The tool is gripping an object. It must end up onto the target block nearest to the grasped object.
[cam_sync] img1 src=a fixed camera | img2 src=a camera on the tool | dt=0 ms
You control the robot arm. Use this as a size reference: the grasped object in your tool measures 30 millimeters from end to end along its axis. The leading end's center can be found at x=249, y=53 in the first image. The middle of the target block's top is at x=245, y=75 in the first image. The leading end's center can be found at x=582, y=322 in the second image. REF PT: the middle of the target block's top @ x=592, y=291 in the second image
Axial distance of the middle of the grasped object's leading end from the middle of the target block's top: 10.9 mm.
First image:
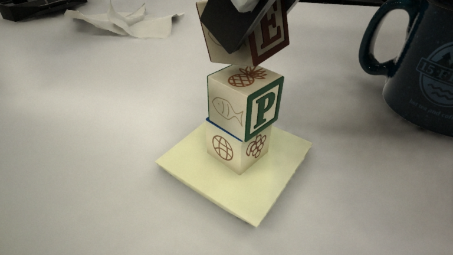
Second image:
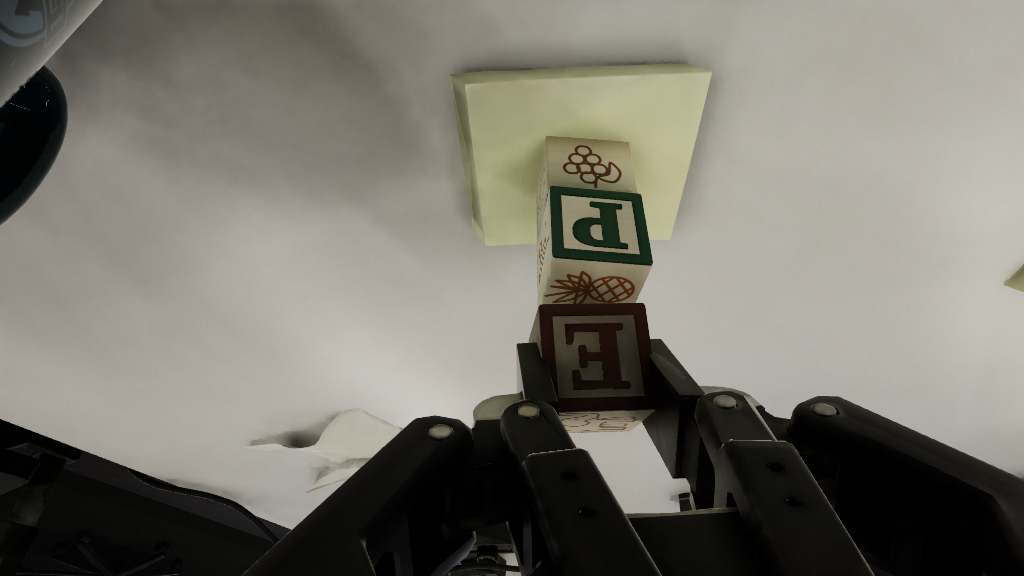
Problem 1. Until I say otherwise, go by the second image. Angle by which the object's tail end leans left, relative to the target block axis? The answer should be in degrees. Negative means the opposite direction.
-1
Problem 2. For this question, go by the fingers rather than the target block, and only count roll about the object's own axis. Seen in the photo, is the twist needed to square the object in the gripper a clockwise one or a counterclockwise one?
It's a counterclockwise twist.
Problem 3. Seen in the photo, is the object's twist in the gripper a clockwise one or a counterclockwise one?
It's a clockwise twist.
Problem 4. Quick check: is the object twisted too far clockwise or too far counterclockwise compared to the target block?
counterclockwise
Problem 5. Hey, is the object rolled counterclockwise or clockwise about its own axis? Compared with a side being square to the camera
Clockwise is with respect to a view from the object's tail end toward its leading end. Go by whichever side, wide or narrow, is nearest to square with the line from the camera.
clockwise
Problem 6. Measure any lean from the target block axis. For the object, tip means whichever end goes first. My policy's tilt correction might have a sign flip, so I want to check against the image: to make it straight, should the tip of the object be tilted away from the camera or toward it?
The tip should be tilted away from the camera.
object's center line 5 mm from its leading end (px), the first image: x=248, y=44
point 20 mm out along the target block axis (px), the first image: x=247, y=38
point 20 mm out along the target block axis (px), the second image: x=597, y=347
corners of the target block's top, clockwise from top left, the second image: x=552, y=255, x=654, y=264, x=627, y=322, x=537, y=316
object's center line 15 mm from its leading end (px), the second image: x=587, y=371
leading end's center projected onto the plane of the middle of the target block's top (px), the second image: x=580, y=292
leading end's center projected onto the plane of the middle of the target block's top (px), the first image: x=248, y=72
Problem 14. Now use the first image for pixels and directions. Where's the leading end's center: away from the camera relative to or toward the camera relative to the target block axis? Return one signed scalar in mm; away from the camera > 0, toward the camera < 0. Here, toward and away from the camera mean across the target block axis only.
3.4
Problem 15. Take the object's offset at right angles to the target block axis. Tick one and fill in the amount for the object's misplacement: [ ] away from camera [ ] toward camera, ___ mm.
Away from camera, 3.4 mm
